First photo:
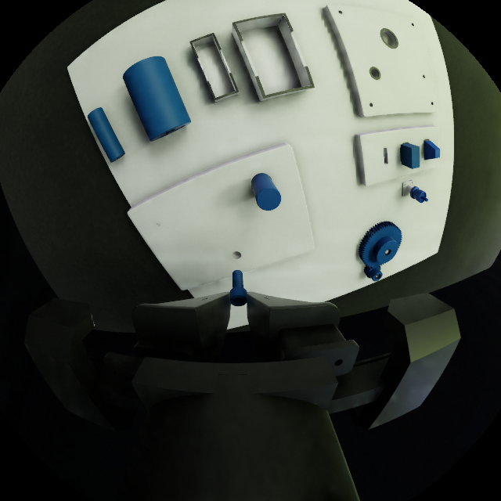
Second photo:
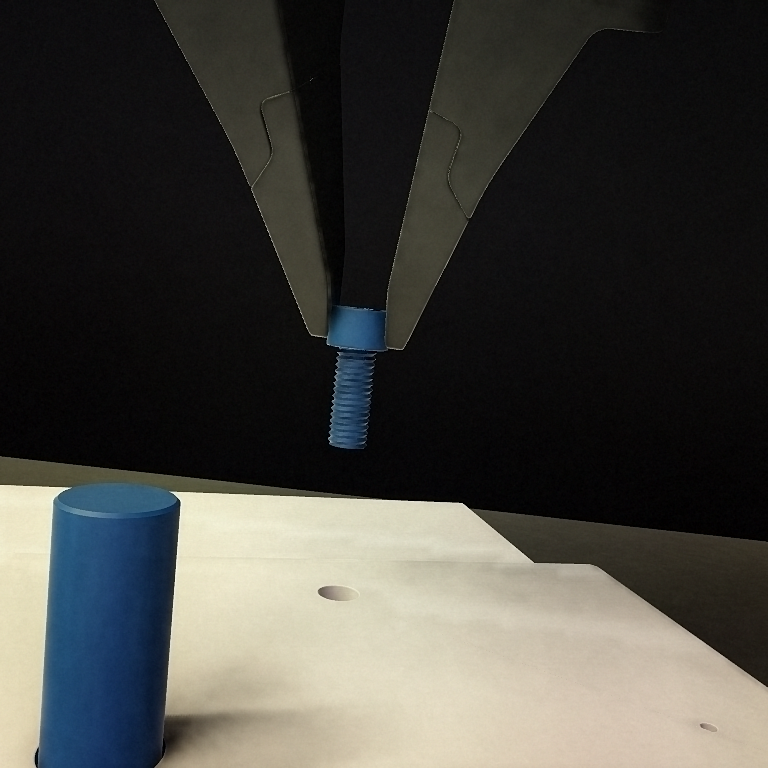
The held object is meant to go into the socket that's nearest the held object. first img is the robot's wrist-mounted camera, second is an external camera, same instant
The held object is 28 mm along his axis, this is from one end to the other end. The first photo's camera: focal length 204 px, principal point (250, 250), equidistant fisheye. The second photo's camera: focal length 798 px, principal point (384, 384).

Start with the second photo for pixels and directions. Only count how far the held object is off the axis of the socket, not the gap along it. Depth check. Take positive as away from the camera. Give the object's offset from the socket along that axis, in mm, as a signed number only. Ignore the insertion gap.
-8
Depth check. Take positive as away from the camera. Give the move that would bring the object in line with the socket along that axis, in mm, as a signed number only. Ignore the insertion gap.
+8
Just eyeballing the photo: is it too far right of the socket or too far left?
It's too far left.
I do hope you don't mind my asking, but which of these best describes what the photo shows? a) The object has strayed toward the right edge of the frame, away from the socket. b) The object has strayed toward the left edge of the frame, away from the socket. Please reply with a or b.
b
